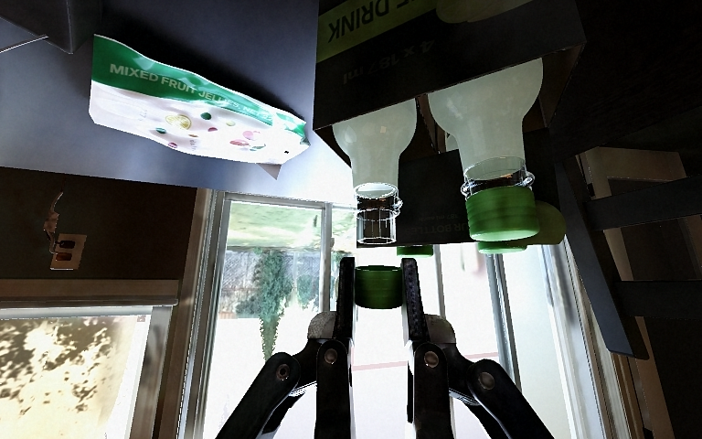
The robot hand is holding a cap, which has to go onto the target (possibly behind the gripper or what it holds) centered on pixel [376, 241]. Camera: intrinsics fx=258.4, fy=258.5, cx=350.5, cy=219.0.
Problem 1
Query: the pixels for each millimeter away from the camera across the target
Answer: 0.3
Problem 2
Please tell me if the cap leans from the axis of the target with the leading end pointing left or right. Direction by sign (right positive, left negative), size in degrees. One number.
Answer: 1
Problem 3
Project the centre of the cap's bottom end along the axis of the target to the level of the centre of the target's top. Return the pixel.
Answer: (377, 241)
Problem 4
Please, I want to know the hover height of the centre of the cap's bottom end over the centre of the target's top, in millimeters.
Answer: 13.6
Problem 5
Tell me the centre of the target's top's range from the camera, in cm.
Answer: 13.5 cm
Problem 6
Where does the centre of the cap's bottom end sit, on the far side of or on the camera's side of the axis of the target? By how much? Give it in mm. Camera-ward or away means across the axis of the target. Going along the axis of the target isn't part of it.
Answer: Unclear from this view: somewhere between 5.0 mm to the camera's side and 8.0 mm to the far side. A closer look or another angle would help.
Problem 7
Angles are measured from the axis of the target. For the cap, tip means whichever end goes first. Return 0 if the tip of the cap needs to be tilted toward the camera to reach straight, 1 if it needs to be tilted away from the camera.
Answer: 1
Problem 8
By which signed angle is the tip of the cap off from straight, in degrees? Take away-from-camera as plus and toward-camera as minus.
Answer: -11°
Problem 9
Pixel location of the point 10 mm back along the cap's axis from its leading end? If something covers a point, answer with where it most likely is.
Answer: (378, 287)
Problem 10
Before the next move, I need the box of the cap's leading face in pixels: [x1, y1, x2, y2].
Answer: [353, 265, 403, 271]
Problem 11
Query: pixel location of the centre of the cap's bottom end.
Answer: (378, 267)
